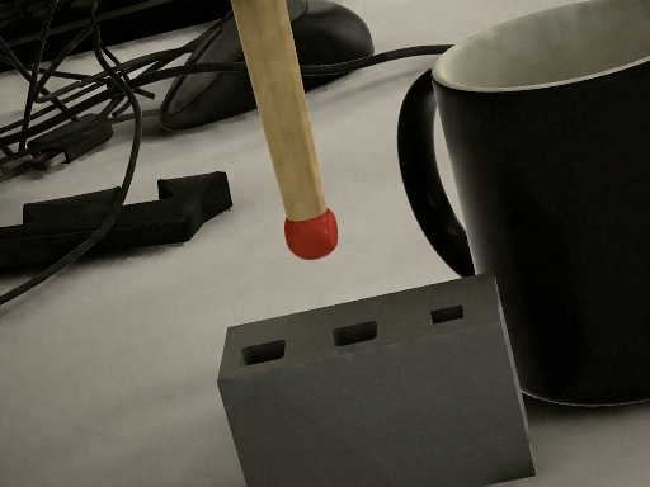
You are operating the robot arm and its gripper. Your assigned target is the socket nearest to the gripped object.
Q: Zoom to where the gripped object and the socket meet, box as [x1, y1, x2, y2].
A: [120, 130, 460, 470]
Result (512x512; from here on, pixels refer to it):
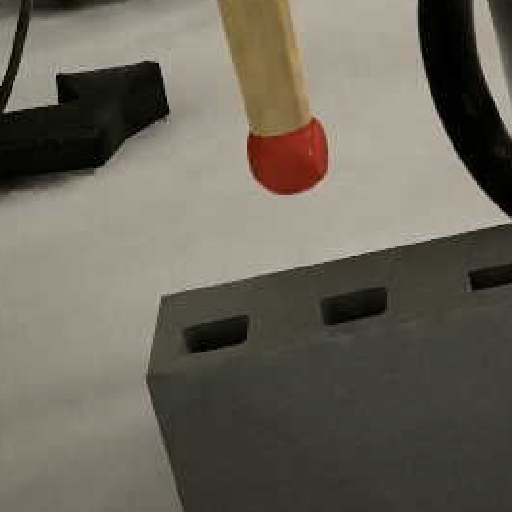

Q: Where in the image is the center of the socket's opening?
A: (352,306)

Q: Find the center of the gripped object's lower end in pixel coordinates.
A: (295,185)

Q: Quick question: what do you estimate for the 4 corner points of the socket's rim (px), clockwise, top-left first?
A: (318,299), (387,285), (386,313), (317,328)

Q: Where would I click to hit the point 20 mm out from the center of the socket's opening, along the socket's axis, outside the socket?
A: (326,206)

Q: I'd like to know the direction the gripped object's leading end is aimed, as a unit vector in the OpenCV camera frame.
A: [0.20, 0.90, 0.39]

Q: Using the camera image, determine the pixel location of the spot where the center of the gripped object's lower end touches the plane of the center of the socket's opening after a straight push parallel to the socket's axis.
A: (332,325)

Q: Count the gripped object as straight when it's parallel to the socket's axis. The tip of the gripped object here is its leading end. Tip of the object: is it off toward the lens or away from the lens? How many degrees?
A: Away from the lens, 2.8°

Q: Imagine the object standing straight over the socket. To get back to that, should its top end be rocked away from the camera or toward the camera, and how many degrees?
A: Away from the camera, 2.8 degrees.

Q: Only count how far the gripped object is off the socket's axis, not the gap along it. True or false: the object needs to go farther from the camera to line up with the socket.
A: True

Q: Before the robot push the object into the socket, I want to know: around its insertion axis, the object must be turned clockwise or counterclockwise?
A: Counterclockwise

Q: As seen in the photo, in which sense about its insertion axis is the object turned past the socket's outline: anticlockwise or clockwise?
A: clockwise

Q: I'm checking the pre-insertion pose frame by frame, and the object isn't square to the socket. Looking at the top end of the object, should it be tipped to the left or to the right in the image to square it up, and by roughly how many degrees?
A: To the left, about 1.5°
